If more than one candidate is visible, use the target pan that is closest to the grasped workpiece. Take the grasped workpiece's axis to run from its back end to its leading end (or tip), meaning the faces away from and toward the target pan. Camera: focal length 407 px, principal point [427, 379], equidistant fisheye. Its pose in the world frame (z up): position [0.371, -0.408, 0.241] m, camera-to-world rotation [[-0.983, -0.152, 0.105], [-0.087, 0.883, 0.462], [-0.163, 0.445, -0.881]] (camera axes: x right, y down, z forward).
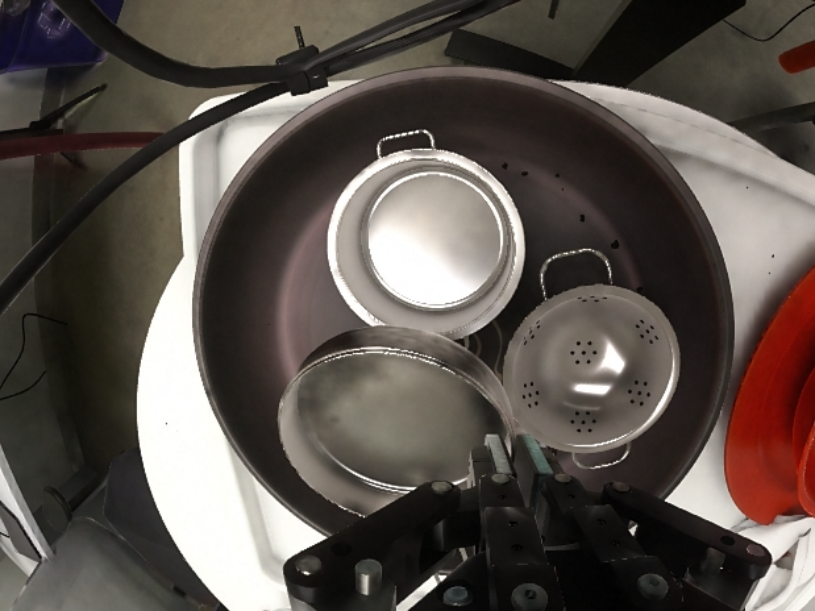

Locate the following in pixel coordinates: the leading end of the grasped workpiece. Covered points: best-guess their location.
[399, 420]
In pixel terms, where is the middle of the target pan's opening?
[445, 390]
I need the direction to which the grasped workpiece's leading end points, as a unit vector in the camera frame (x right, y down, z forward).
[0.11, -0.56, 0.82]
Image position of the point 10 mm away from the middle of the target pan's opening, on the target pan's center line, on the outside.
[443, 400]
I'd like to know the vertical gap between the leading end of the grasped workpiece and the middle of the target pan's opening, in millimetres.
34.1 mm
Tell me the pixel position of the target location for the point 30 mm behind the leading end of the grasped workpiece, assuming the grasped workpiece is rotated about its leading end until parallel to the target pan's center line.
[382, 462]
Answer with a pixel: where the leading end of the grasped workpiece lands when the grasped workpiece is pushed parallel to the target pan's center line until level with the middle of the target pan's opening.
[414, 385]
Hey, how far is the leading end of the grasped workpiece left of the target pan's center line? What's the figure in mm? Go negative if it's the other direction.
15.8
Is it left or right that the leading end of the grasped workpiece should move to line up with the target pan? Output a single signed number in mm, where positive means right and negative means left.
15.8
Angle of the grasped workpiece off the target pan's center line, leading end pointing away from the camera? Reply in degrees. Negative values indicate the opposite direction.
-7
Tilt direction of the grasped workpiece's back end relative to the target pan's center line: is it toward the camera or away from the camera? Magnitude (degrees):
away, 7 degrees
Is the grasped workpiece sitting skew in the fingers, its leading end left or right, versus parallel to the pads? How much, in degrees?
right, 4 degrees
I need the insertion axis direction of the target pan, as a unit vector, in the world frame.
[0.00, 0.00, -1.00]
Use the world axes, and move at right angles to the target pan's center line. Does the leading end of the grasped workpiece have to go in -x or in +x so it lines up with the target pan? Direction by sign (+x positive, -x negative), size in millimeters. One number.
-16.1
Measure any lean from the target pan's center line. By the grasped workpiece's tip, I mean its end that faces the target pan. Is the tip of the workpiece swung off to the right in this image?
No.
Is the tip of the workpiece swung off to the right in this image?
No.
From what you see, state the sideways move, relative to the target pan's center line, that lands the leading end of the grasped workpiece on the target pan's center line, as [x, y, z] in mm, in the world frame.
[-16.1, 0.3, 0.0]
